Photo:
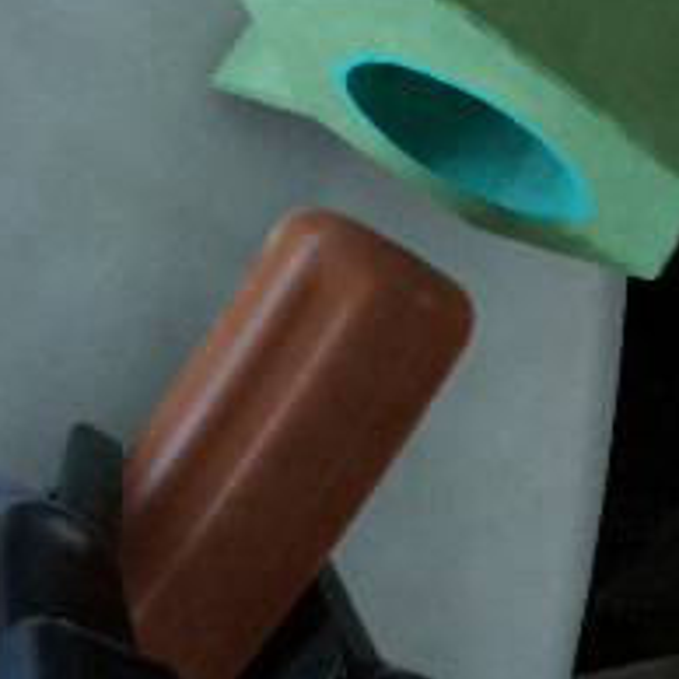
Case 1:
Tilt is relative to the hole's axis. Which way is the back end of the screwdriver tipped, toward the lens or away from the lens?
Away from the lens
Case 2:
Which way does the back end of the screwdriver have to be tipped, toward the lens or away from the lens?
Toward the lens
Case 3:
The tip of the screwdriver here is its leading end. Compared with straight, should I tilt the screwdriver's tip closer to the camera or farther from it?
Farther from the camera.
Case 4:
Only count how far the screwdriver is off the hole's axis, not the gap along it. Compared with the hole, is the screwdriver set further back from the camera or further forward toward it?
Further back
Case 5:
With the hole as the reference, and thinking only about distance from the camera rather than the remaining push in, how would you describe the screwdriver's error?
Further from the camera than the target
